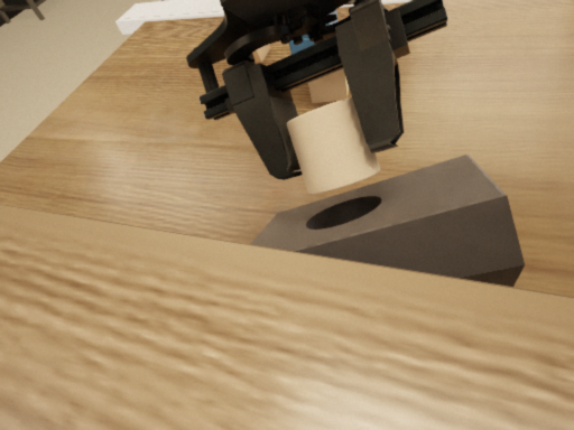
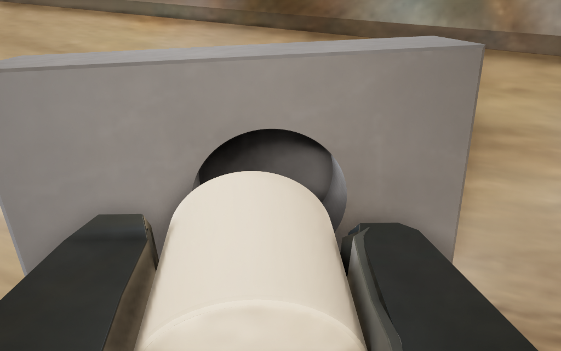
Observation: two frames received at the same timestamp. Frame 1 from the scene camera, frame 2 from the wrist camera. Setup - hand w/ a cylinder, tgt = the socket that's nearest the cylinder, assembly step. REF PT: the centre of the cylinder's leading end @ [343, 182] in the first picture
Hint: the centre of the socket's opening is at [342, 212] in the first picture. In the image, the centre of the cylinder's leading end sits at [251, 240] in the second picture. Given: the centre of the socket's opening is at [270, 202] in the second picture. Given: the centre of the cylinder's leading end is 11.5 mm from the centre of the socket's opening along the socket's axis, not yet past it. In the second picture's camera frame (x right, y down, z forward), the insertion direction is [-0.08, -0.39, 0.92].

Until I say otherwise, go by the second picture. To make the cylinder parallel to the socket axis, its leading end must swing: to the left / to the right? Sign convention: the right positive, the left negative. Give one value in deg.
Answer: -1

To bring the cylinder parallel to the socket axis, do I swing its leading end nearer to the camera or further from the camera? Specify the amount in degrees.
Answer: Further, 5°

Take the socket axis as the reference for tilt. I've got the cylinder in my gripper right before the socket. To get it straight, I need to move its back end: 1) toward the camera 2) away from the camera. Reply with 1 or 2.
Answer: 1

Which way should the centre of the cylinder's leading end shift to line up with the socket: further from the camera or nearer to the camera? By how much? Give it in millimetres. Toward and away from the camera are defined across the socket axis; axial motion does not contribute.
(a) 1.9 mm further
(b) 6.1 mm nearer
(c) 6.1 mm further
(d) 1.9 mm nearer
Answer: d

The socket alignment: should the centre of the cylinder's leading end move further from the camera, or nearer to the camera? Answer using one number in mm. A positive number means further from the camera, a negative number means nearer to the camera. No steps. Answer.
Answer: -1.9
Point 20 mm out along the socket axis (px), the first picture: [326, 167]
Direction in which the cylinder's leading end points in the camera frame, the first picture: [0.32, 0.93, 0.15]
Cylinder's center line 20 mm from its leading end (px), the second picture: [251, 324]
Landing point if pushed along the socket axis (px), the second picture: [250, 211]
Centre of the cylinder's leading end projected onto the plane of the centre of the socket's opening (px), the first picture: [353, 207]
